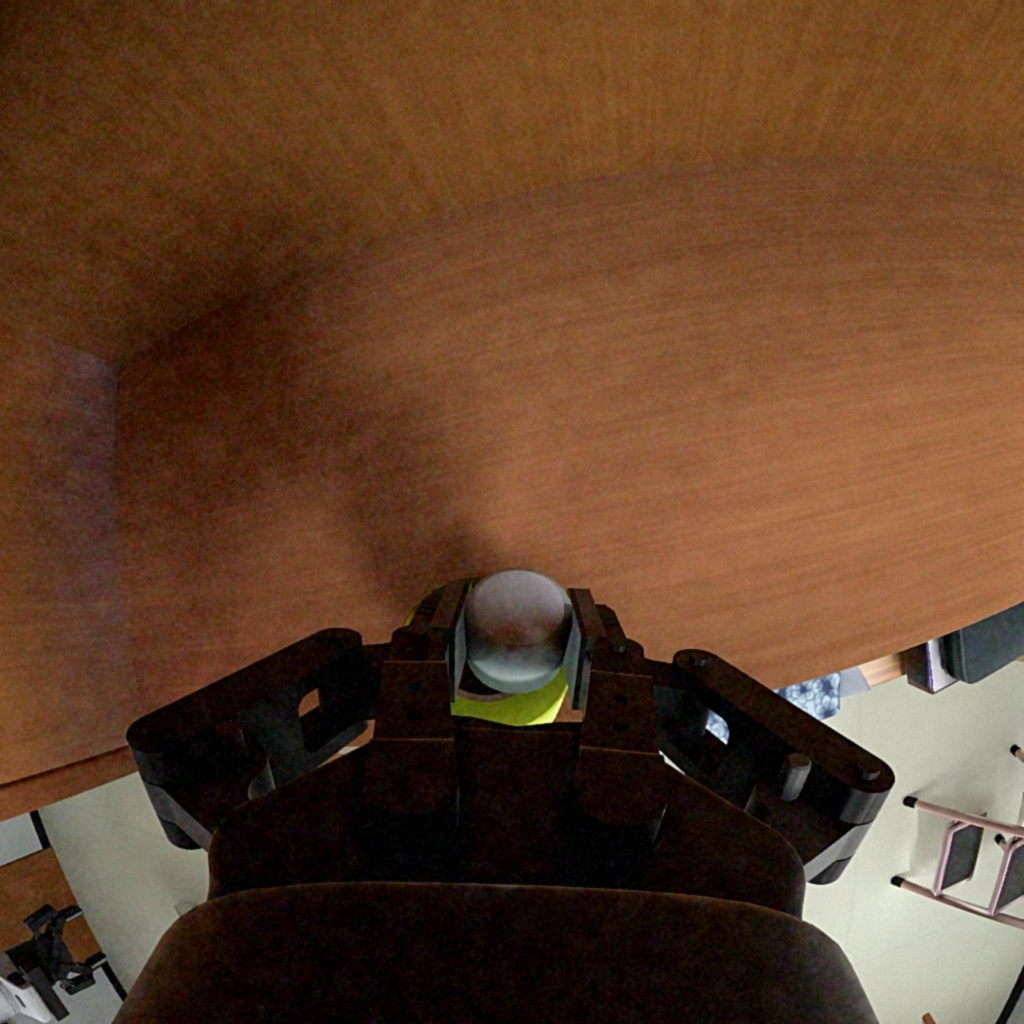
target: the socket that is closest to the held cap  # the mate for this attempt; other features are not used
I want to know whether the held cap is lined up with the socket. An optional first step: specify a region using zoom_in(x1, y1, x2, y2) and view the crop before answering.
zoom_in(330, 510, 640, 820)
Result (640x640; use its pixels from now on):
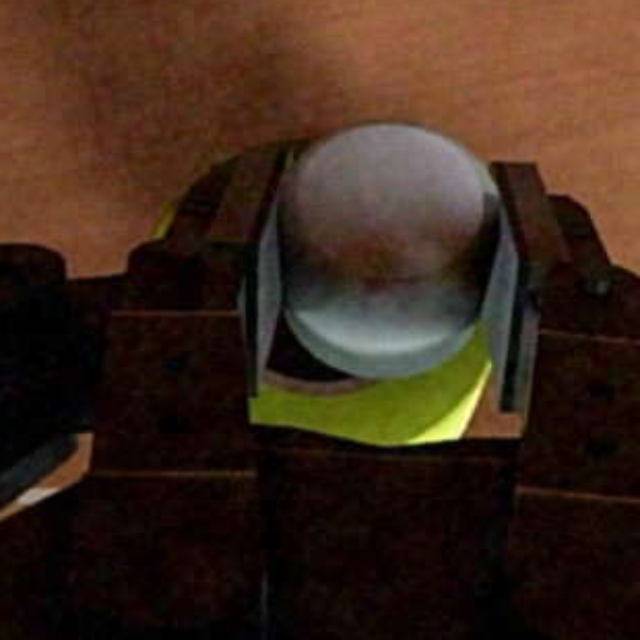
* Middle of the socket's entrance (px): [320, 287]
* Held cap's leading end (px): [382, 287]
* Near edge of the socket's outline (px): [314, 382]
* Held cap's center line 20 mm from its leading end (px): [389, 214]
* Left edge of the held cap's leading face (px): [280, 281]
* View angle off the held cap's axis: 30°
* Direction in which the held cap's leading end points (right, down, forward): [-0.04, 0.71, 0.70]
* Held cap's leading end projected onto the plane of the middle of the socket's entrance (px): [381, 297]
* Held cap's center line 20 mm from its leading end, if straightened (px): [389, 225]
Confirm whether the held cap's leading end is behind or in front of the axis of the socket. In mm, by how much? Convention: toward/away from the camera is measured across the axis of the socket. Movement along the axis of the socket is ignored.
In front, 1.1 mm
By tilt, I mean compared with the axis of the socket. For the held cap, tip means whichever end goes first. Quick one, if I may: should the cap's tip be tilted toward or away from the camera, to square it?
Away
